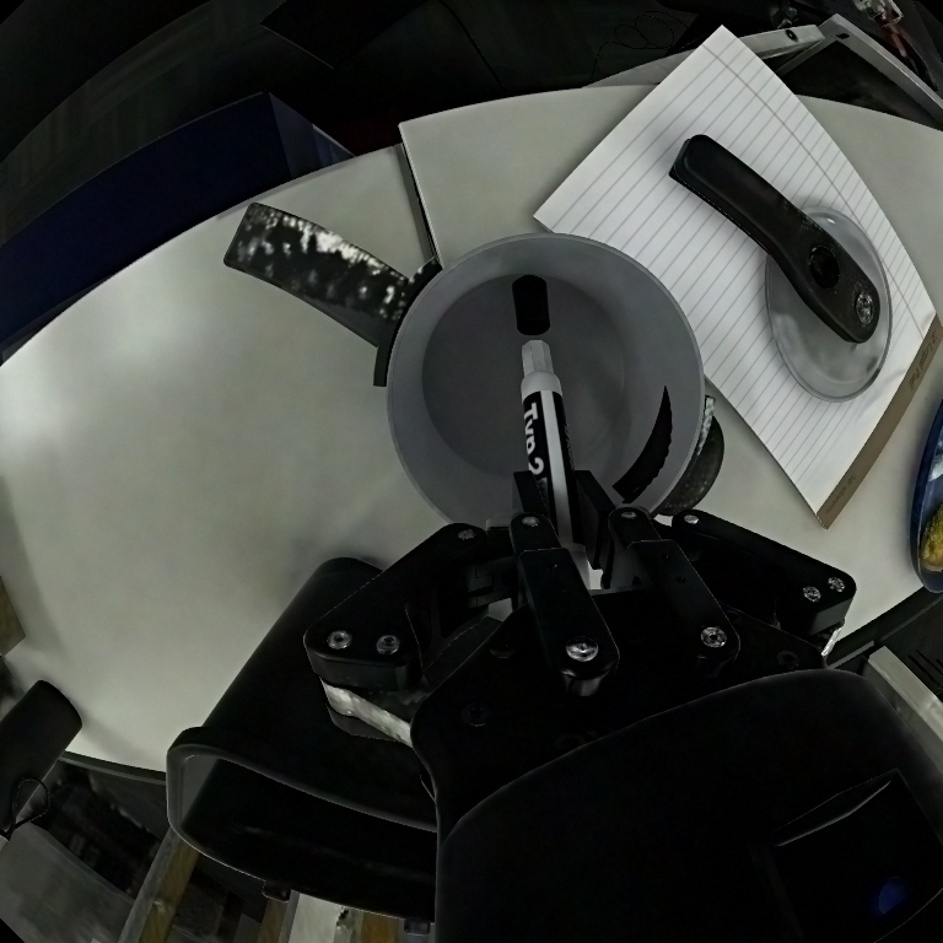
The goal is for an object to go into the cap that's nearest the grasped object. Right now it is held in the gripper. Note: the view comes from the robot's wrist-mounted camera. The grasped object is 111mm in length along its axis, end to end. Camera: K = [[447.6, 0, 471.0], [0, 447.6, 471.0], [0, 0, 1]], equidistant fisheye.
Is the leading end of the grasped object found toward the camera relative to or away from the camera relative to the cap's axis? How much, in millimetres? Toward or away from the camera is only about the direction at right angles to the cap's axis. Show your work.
Leading end at (535, 349), cap at (533, 327)
Gap along the axis ≈ 14.6 mm
Pushed straight in, it lands at (532, 323)
Its miss has a component of 4.3 px toward the camera
Scale that way ≈ 1.14 px/mm
Offset = 4.3 / 1.14 = 3.8 mm
=> toward, 3.8 mm
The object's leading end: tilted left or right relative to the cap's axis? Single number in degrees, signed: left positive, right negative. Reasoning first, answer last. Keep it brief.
Leading end at (535, 349)
50 mm back along its center line: (548, 443)
If it were straight, that would be at (544, 454)
The difference has a component of 5.0 px right
At about 2.47 px/mm, that's 5.0 / 2.47 = 2.0 mm
Its tail end leans asin(2.0 / 50) = 2° that way, so its leading end points left
=> 2
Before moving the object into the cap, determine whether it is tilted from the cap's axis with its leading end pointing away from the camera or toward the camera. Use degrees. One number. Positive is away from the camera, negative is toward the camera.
13
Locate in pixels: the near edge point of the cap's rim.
(532, 319)
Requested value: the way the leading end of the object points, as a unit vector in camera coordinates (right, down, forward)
[-0.03, -0.88, 0.46]
